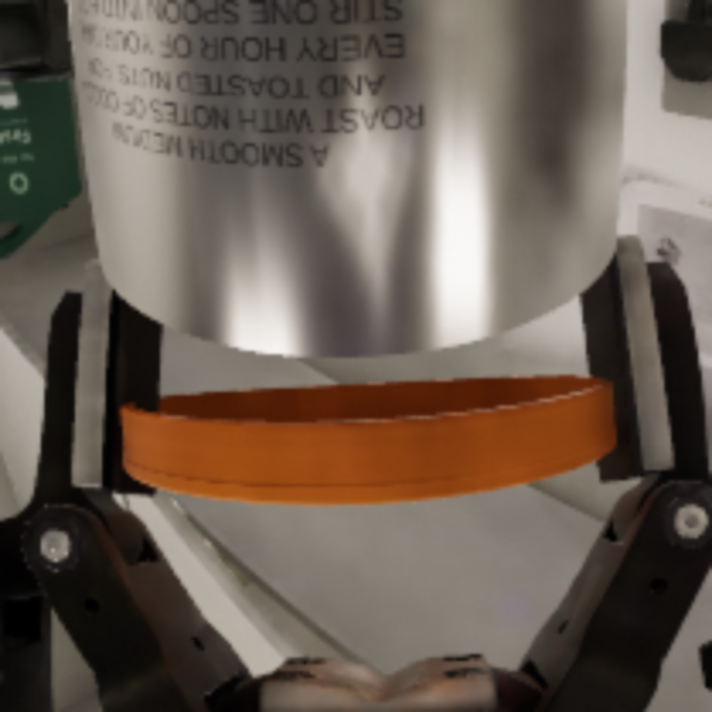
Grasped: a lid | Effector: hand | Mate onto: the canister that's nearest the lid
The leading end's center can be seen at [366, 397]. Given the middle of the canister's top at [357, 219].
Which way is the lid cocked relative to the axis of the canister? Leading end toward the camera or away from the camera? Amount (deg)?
away, 31 deg
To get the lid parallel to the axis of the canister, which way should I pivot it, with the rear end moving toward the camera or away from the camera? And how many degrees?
away, 31 deg
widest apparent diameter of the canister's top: 518 px
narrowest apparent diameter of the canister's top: 214 px
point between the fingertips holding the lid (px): [360, 217]
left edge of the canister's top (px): [107, 224]
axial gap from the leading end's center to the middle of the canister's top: 31.1 mm
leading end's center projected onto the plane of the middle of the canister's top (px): [358, 217]
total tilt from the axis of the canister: 31 deg
